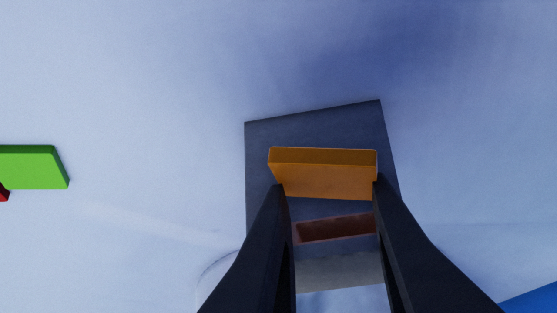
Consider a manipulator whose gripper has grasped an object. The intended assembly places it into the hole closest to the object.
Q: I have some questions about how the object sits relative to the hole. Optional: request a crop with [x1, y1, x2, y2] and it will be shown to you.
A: [280, 100, 480, 300]
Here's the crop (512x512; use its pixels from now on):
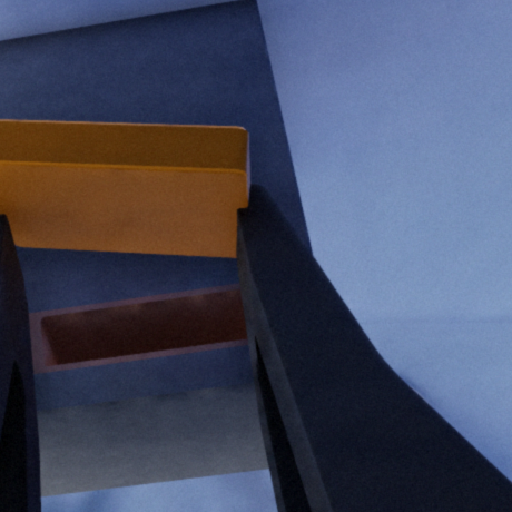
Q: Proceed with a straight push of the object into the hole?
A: No. Tilt the object's tail end 11.7° farther from the camera, pivoting on its leading end. Twist it 11.9° counterclockwise, as seen from its tail end. Then push it straight in.
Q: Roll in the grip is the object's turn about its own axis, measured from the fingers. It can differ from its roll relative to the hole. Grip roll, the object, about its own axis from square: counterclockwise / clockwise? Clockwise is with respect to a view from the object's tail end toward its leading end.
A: clockwise
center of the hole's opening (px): [153, 326]
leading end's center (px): [131, 233]
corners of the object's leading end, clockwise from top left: [18, 208], [252, 218], [250, 259], [14, 247]
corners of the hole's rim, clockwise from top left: [40, 317], [261, 286], [271, 335], [44, 366]
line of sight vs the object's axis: 19.3°
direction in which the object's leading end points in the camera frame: [0.19, 0.38, 0.91]
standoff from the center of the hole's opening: 24 mm
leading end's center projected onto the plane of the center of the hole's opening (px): [153, 329]
